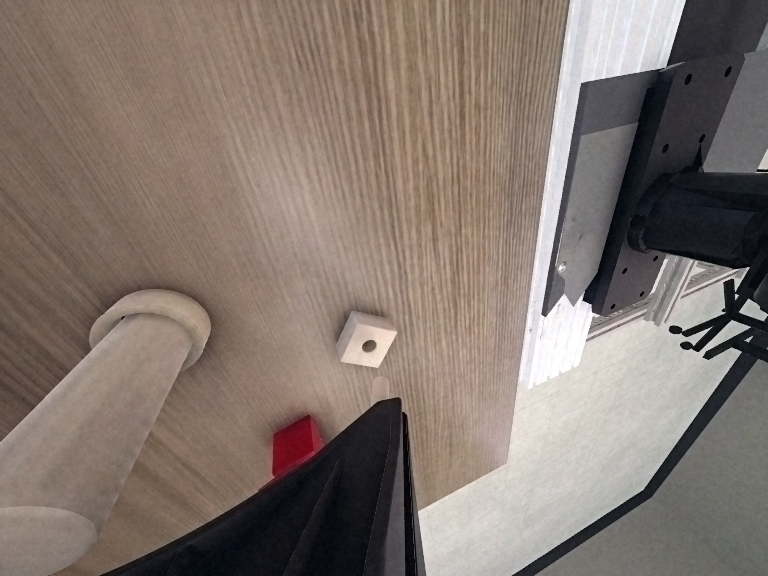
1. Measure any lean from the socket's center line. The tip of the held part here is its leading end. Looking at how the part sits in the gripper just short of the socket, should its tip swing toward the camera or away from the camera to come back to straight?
Its tip should swing 11.8° toward the camera.

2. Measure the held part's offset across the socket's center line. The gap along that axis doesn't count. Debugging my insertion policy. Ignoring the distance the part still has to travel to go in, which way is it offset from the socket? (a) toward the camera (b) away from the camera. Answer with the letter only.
b

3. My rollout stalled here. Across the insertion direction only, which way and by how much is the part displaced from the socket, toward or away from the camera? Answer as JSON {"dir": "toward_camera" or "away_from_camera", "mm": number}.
{"dir": "away_from_camera", "mm": 7}

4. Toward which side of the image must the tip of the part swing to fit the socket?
Left

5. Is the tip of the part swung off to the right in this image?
Yes.
